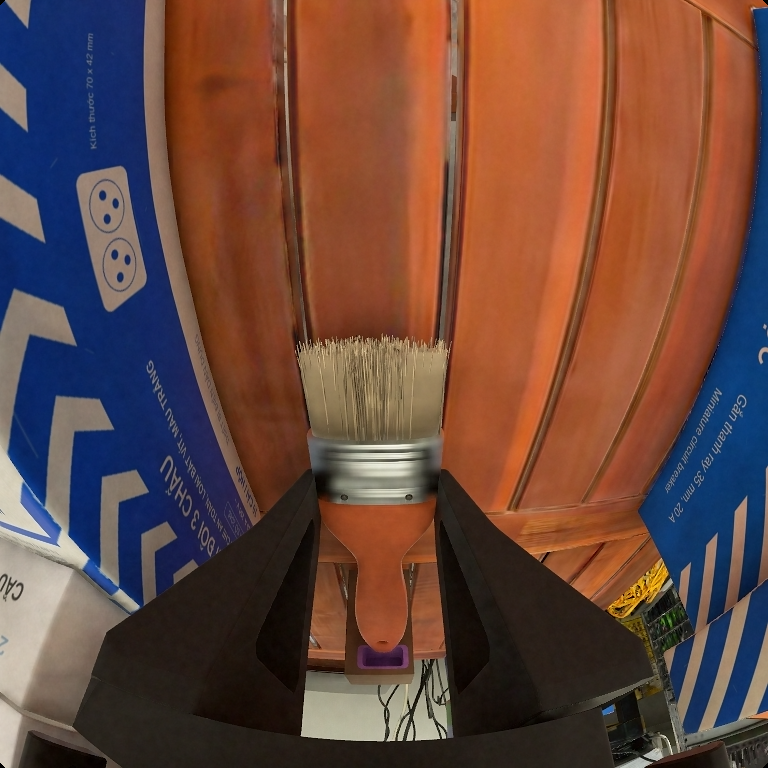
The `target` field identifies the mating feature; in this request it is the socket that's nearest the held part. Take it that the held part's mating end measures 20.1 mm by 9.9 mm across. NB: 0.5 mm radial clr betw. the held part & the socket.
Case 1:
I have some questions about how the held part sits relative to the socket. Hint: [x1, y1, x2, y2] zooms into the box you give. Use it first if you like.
[320, 550, 440, 670]
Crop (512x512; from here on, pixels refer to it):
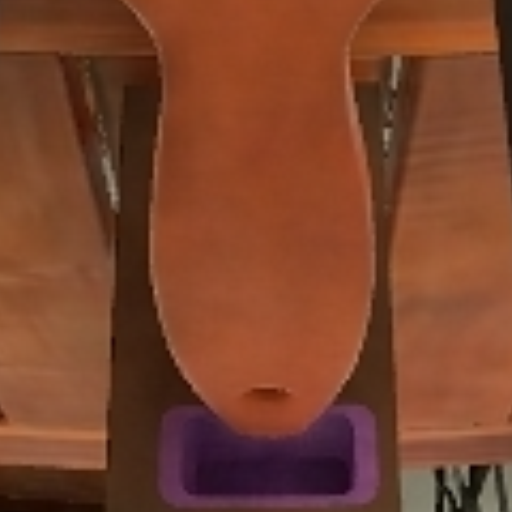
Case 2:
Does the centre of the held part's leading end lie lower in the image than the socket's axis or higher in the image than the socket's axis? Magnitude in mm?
4 mm higher
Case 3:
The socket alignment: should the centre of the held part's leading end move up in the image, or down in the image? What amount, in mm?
4 mm down
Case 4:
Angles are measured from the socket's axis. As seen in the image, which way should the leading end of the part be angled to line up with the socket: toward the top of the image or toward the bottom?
top
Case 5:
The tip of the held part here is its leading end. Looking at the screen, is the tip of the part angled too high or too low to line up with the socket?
Too low
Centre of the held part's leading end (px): (269, 414)
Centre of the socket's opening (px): (268, 456)
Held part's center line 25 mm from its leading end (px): (266, 330)
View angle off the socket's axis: 13 deg
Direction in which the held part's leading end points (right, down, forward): [0.01, 0.89, 0.45]
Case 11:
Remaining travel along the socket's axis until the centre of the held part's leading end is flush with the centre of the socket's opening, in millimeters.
Hard to tell from nearly end-on: roughly 0 to 19 mm. A look from the side would settle it.
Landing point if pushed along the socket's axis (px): (270, 424)
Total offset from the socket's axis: 4 mm
